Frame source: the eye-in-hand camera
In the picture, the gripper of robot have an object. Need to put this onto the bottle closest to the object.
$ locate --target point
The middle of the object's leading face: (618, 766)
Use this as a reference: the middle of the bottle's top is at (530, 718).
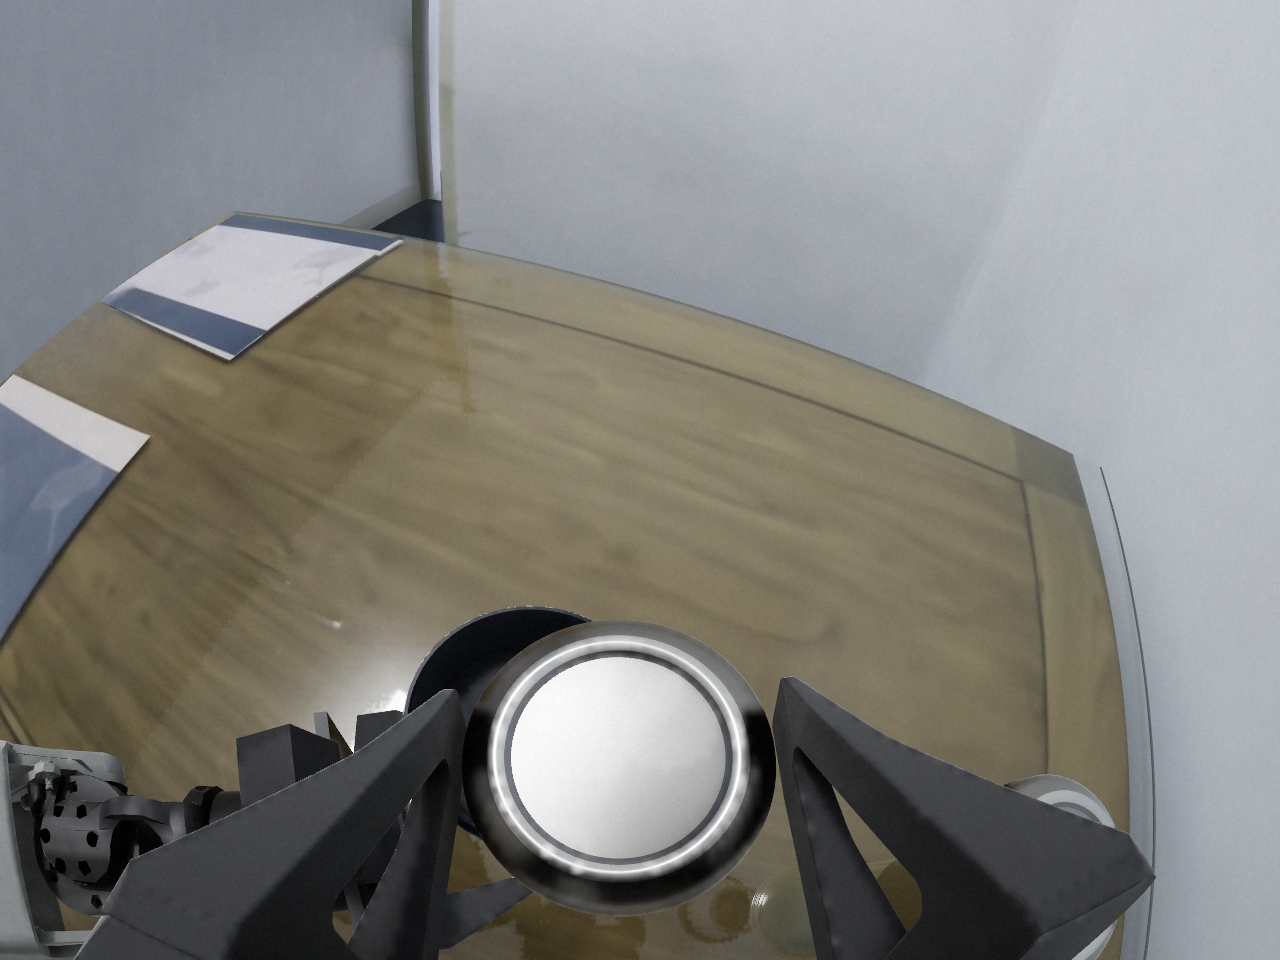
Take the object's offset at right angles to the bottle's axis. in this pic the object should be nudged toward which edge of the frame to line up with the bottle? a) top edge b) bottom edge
a

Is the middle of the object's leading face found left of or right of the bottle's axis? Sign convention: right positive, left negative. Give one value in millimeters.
19.5

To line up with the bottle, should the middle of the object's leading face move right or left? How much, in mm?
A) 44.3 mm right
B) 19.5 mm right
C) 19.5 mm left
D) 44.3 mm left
C

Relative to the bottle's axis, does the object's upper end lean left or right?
left

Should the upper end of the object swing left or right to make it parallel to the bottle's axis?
right
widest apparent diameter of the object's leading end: 305 px
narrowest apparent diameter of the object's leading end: 285 px
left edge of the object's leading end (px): (467, 756)
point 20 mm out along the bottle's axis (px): (524, 687)
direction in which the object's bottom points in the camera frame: [-0.02, 0.65, 0.76]
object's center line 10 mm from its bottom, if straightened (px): (622, 754)
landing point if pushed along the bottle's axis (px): (616, 771)
